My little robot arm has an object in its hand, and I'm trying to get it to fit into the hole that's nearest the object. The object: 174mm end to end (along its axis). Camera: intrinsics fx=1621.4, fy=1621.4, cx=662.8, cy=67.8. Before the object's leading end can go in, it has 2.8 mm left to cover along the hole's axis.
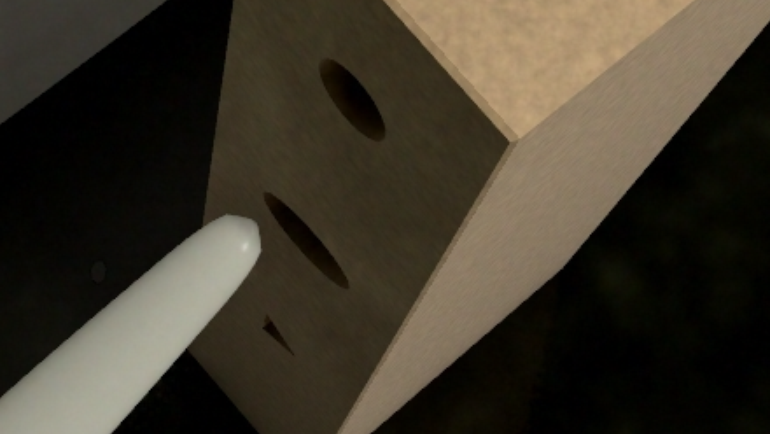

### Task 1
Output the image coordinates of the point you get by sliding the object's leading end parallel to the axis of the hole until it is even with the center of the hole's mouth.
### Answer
x=275, y=206
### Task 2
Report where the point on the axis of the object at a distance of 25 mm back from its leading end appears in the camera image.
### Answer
x=87, y=386
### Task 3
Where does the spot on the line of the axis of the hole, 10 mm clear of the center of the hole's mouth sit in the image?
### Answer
x=230, y=298
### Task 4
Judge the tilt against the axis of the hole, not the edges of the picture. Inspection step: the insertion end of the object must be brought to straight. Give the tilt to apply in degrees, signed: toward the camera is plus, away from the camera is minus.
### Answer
-27°
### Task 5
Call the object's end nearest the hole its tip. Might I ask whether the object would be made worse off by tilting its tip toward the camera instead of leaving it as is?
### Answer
Yes
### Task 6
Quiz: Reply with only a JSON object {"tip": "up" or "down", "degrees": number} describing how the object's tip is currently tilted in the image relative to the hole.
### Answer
{"tip": "up", "degrees": 7}
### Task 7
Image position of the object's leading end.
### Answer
x=254, y=222
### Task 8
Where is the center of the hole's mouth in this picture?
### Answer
x=305, y=240
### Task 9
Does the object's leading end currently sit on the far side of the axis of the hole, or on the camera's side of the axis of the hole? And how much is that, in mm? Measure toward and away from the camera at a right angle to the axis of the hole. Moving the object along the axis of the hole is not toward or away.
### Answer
Far side, 1.4 mm
